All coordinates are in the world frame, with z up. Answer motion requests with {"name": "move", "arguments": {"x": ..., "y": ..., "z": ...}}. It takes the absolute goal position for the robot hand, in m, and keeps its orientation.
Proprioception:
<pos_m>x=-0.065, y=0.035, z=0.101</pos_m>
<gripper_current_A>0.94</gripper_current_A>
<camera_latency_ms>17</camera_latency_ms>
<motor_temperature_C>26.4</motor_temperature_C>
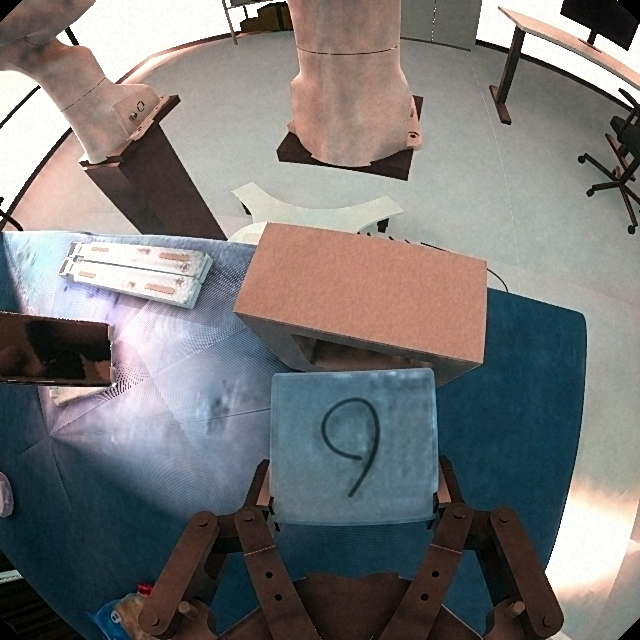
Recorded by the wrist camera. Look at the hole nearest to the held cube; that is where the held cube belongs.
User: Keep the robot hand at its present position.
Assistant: {"name": "move", "arguments": {"x": -0.065, "y": 0.035, "z": 0.101}}
